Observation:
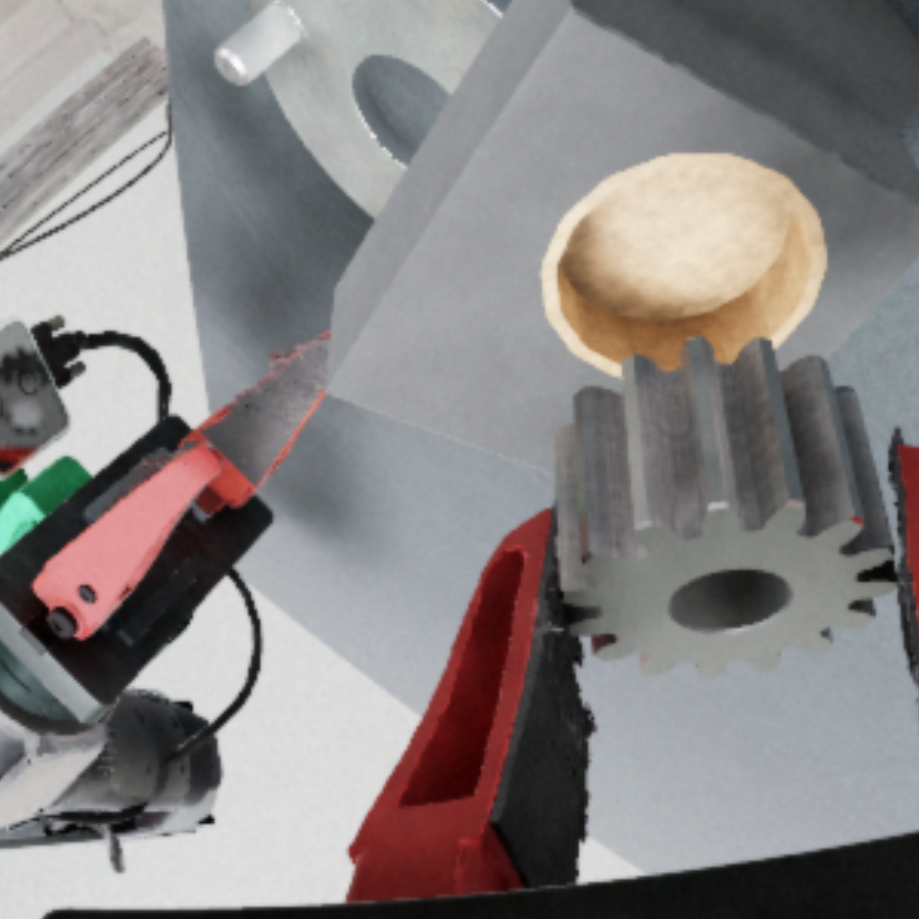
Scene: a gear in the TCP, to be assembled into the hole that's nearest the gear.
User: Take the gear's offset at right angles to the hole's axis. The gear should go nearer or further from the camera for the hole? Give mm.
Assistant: Further, 8 mm.
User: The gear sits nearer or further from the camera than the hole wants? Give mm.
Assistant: Nearer, 8 mm.
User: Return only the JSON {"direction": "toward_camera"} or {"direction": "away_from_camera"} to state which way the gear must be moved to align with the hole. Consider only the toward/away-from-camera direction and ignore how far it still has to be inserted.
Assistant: {"direction": "away_from_camera"}
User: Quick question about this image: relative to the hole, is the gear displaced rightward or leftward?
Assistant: It's displaced leftward.
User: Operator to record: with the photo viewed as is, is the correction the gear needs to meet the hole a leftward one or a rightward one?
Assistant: Rightward
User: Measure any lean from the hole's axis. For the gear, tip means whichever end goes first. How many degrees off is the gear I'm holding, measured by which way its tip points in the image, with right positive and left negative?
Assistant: 5°
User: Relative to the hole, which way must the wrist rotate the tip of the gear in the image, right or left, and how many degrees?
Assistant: Left, 5 degrees
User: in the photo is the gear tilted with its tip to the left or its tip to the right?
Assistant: right
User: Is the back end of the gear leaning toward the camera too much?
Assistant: No
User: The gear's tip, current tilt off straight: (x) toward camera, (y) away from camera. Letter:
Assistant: x
